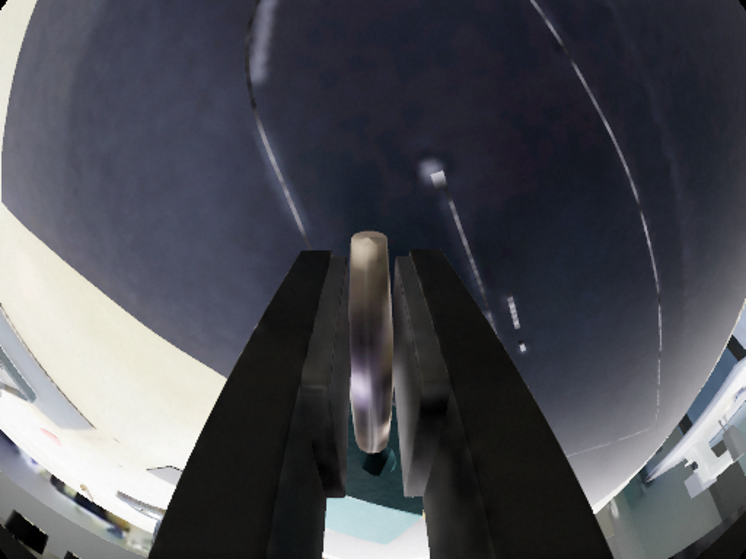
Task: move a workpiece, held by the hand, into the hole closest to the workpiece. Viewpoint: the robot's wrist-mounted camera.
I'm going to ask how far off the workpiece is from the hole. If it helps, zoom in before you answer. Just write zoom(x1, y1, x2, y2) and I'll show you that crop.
zoom(300, 350, 460, 510)
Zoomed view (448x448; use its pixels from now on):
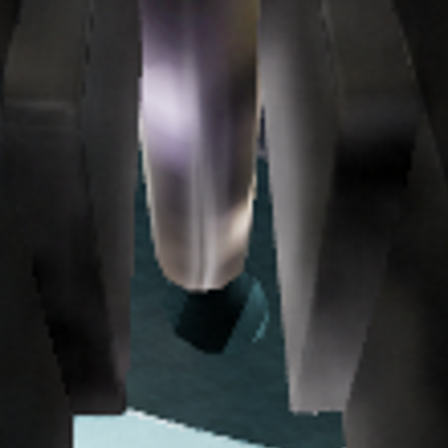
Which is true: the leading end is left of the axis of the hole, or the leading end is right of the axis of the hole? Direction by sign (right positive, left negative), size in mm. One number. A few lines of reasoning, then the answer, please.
Leading end at (201, 251), hole at (217, 306)
Gap along the axis ≈ 11.3 mm
Pushed straight in, it lands at (188, 292)
Its miss has a component of 32.6 px left
Scale that way ≈ 8.02 px/mm
Offset = 32.6 / 8.02 = 4.1 mm
So: -4.1
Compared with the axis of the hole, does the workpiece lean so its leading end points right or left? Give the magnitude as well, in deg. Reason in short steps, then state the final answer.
Leading end at (201, 251)
30 mm back along its center line: (199, 91)
If it were straight, that would be at (252, 97)
The difference has a component of 52.5 px left
At about 11.09 px/mm, that's 52.5 / 11.09 = 4.7 mm
Its rear end leans asin(4.7 / 30) = 9° that way, so its leading end points right
So: right, 9°
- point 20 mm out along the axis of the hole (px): (248, 232)
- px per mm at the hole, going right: 8.0
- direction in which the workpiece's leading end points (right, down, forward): [0.01, 0.85, 0.53]
